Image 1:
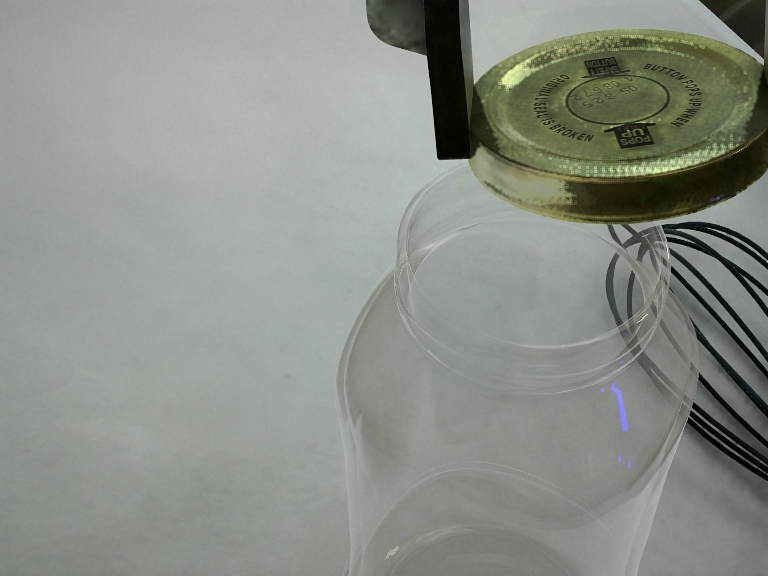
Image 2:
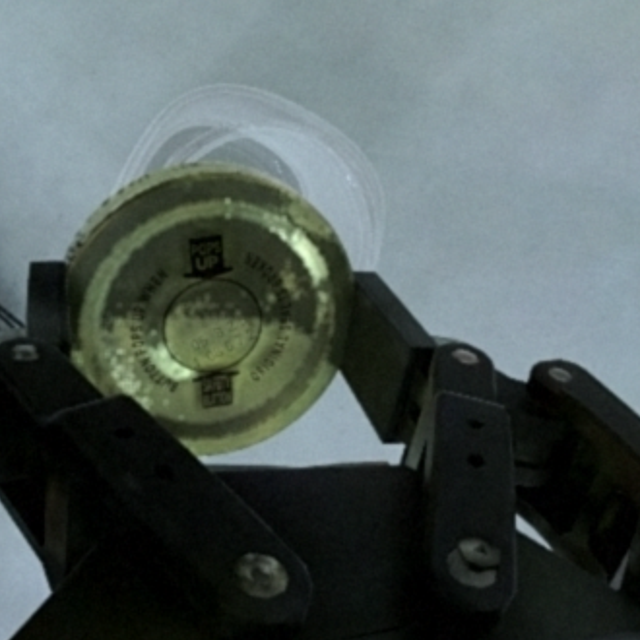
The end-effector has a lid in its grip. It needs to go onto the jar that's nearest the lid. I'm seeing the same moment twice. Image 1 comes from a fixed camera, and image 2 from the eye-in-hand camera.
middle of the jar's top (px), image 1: (533, 242)
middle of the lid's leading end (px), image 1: (620, 141)
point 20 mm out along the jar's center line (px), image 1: (542, 177)
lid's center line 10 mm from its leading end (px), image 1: (619, 99)
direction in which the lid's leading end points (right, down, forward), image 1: [0.12, 0.81, 0.57]
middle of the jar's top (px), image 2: (266, 243)
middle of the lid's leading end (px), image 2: (201, 307)
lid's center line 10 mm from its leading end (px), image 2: (211, 325)
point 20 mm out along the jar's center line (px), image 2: (280, 250)
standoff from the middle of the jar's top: 19.1 mm
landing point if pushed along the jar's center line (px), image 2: (196, 294)
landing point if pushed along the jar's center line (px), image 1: (609, 203)
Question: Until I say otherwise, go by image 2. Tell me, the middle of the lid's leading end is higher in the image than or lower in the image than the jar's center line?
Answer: lower
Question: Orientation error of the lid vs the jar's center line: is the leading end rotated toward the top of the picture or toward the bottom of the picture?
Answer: up
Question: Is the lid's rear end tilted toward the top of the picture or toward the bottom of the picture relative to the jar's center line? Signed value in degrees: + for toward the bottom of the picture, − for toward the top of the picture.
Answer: 13
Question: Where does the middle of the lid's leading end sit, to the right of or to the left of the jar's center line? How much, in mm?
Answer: 17.0 mm left
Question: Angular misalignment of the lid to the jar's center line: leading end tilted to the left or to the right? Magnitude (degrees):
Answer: 8° left
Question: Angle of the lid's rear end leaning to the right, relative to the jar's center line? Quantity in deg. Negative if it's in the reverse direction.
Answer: 8
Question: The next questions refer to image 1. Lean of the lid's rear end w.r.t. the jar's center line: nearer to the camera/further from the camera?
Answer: further
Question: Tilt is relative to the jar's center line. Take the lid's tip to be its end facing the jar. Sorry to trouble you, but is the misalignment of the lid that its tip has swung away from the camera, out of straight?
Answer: No
